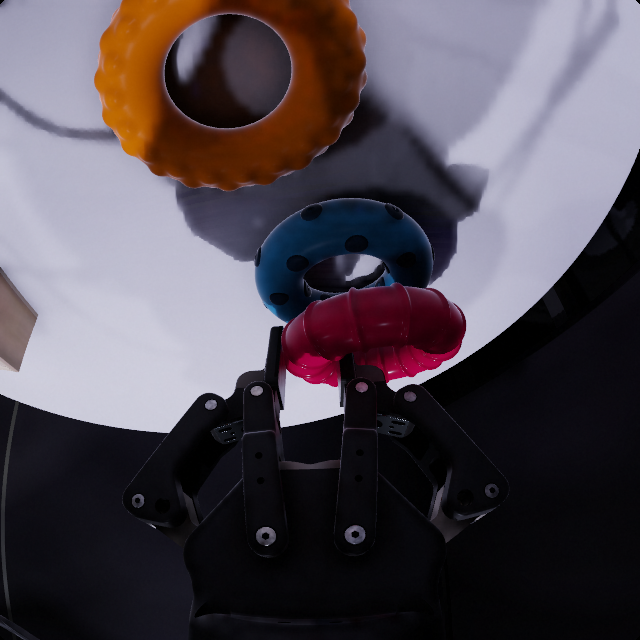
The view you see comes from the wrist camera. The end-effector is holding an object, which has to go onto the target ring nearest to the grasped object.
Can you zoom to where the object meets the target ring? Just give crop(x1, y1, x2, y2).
crop(250, 150, 540, 440)
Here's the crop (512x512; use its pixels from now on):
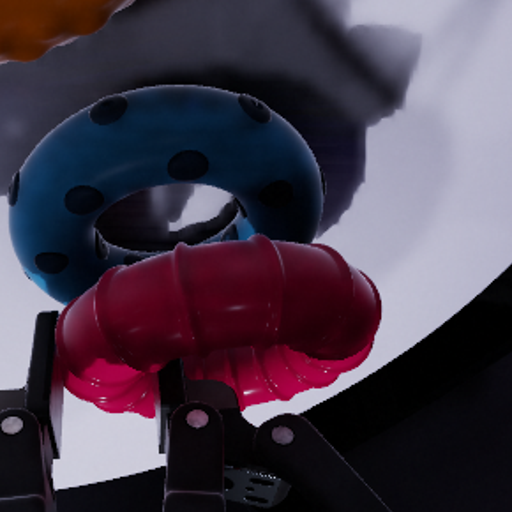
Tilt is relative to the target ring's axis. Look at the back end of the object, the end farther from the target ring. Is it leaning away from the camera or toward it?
Away
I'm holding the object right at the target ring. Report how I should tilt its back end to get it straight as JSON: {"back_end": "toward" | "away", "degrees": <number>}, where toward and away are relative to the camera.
{"back_end": "toward", "degrees": 8}
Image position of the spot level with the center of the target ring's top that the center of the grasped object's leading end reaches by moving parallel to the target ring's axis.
[208, 279]
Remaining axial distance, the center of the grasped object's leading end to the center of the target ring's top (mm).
8 mm
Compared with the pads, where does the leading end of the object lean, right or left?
Left
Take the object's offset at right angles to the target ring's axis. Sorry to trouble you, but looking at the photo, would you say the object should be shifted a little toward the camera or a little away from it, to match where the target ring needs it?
toward
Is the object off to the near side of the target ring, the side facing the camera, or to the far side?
far
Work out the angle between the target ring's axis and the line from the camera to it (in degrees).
54 degrees
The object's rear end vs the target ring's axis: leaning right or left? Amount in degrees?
Left, 2 degrees
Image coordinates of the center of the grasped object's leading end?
[212, 300]
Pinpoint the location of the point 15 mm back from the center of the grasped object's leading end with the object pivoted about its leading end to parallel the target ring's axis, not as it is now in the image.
[220, 345]
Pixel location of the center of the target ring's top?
[174, 259]
